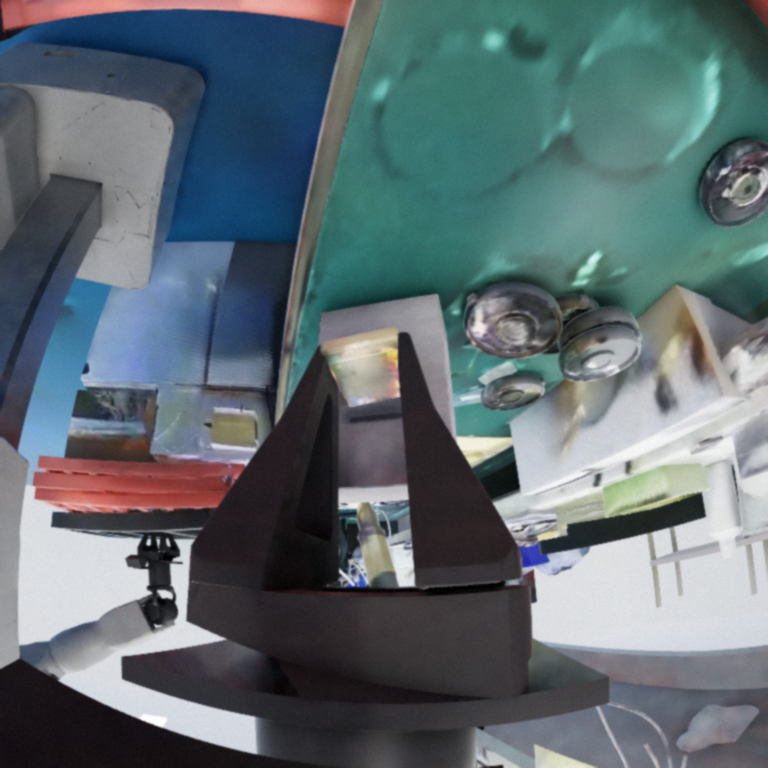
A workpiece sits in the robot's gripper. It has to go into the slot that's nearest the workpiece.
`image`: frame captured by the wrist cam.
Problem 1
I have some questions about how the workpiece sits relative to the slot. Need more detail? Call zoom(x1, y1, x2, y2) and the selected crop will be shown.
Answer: zoom(330, 310, 520, 500)
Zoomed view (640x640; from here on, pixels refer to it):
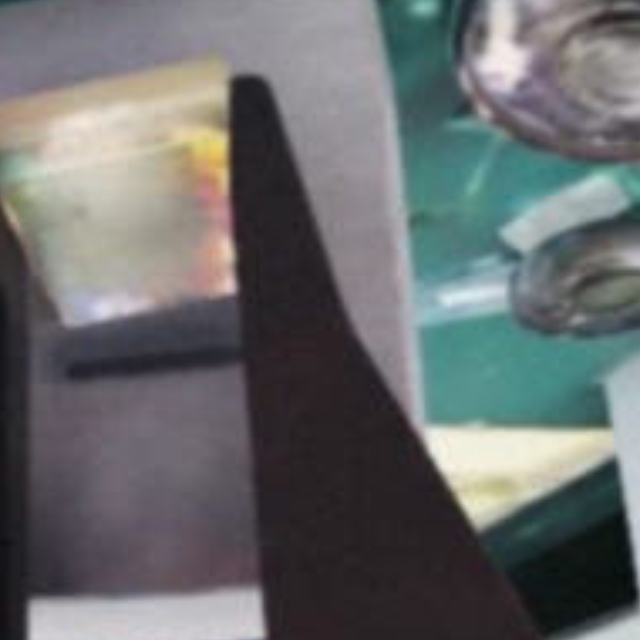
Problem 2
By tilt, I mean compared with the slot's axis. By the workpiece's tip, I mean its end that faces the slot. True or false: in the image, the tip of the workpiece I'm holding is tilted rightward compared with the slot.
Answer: False
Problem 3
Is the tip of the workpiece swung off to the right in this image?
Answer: No.
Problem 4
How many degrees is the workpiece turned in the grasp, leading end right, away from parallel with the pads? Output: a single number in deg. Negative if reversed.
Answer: 4.8
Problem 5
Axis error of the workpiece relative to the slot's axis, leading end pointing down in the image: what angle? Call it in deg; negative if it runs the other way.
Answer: 8.4
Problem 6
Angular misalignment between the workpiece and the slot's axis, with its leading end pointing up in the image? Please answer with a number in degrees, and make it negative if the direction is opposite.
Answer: -8.4
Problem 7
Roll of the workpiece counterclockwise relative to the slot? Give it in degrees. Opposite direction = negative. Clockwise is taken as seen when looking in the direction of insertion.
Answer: 7.3
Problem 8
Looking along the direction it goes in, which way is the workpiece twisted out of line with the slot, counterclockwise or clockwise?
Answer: It's twisted 7.3° counterclockwise out of line.
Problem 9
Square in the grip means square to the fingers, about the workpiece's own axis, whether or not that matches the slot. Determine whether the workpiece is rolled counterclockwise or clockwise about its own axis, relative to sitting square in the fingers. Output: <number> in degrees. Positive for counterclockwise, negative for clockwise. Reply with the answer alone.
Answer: 6.5
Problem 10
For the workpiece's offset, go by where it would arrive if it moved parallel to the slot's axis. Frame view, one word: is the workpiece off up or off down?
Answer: up
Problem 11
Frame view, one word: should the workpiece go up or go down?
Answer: down
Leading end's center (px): (169, 293)
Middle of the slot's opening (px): (141, 342)
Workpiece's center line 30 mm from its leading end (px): (102, 120)
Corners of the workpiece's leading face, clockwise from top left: (62, 297), (273, 253), (279, 288), (64, 331)
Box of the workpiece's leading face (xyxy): [62, 253, 279, 331]
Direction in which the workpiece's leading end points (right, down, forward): [0.19, 0.55, 0.81]
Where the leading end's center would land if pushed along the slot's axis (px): (184, 316)
